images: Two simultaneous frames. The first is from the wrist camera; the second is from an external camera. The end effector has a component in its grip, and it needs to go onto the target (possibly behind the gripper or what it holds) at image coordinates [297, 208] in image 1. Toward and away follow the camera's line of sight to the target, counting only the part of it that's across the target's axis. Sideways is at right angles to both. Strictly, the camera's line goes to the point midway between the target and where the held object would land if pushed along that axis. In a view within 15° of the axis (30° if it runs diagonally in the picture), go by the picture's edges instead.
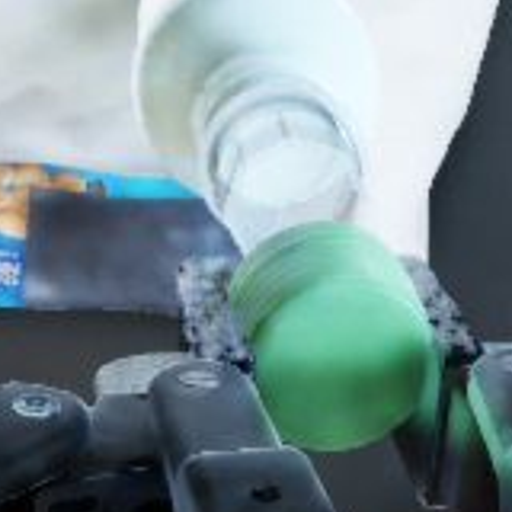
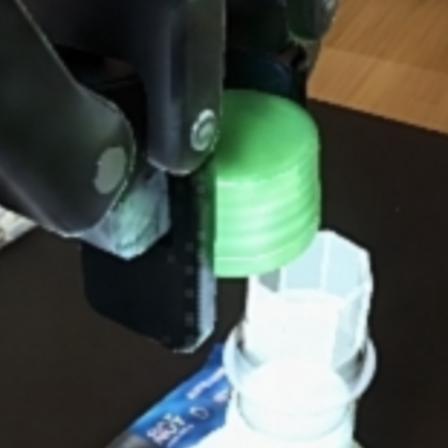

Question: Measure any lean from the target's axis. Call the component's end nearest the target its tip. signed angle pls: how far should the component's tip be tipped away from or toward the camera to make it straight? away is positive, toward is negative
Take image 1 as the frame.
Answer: +2.8°
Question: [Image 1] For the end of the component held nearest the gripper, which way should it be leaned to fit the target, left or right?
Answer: left
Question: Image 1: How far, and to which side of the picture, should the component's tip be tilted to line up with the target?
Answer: 2.3° to the right
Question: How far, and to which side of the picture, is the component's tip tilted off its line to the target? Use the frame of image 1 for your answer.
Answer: 2.3° to the left
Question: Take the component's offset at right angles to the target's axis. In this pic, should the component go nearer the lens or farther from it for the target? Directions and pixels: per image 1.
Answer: Nearer
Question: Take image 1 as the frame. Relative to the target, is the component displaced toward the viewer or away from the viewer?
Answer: Away from the viewer
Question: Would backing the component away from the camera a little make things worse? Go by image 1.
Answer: Yes
